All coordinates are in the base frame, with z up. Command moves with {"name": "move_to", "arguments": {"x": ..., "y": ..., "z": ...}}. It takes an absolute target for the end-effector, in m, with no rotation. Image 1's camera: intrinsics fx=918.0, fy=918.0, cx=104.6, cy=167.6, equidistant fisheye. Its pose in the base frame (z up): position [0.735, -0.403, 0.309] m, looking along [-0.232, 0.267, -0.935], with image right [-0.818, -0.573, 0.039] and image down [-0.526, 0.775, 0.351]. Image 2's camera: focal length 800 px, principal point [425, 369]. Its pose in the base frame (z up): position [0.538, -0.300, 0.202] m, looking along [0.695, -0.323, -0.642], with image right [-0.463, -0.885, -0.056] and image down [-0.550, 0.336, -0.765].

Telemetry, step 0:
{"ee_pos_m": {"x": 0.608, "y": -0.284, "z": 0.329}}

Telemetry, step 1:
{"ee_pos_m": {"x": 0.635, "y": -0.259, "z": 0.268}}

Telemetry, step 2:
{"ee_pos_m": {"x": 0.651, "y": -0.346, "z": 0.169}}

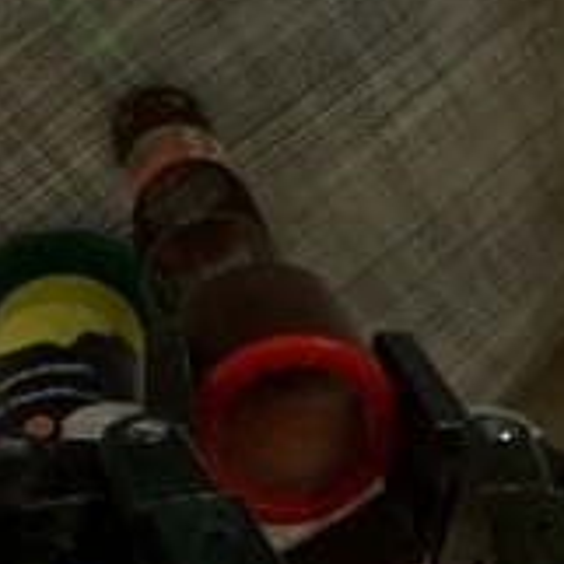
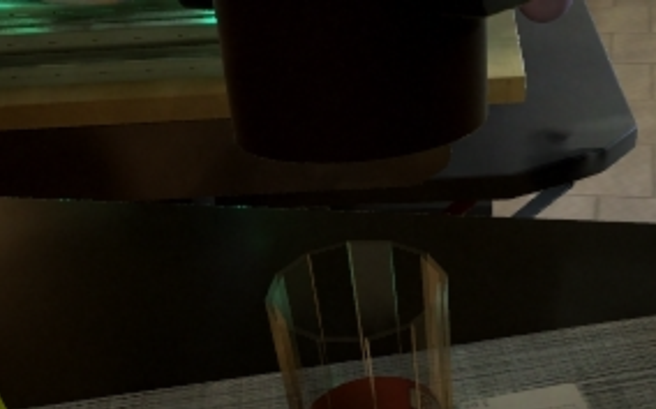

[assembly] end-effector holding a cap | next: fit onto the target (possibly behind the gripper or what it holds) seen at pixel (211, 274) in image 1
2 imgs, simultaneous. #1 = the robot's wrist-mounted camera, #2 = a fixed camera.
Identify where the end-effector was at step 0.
{"x": 0.608, "y": -0.284, "z": 0.329}
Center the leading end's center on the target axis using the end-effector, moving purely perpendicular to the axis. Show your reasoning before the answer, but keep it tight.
Now at {"x": 0.651, "y": -0.346, "z": 0.169}
Move by {"x": 0.005, "y": 0.003, "z": 0.000}
x: 0.651 + 0.005 = 0.656
y: -0.346 + 0.003 = -0.343
z: 0.169 + 0.000 = 0.169
Answer: {"name": "move_to", "arguments": {"x": 0.656, "y": -0.343, "z": 0.169}}
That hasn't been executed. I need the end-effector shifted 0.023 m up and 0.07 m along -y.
{"name": "move_to", "arguments": {"x": 0.651, "y": -0.416, "z": 0.192}}
